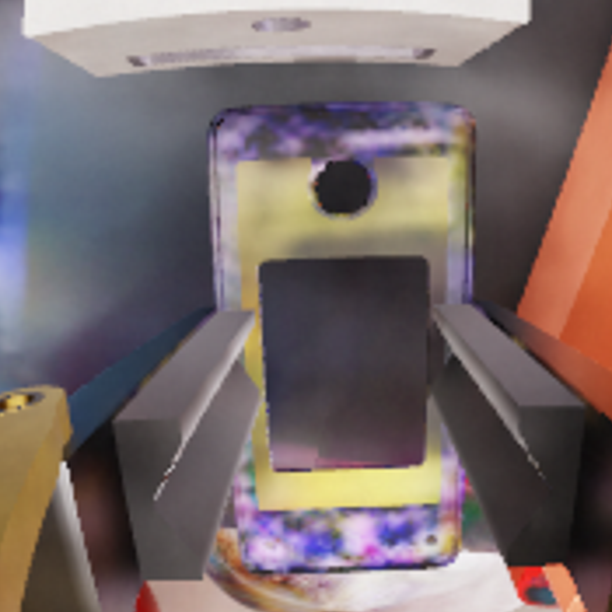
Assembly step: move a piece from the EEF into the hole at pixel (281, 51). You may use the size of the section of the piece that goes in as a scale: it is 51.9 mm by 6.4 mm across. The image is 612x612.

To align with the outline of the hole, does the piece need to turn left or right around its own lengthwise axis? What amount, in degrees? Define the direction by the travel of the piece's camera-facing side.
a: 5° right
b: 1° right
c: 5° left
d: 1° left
a
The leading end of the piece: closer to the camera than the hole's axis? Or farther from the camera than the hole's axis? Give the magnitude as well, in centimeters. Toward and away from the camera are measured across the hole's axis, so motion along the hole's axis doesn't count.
Unclear from this view: somewhere between 0.60 cm closer and 0.80 cm farther. A closer look or another angle would help.
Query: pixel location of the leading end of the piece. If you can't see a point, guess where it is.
(341, 104)
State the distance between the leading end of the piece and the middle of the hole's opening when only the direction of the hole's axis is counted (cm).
1.10 cm
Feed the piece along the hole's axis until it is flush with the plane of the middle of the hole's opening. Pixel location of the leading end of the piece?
(342, 51)
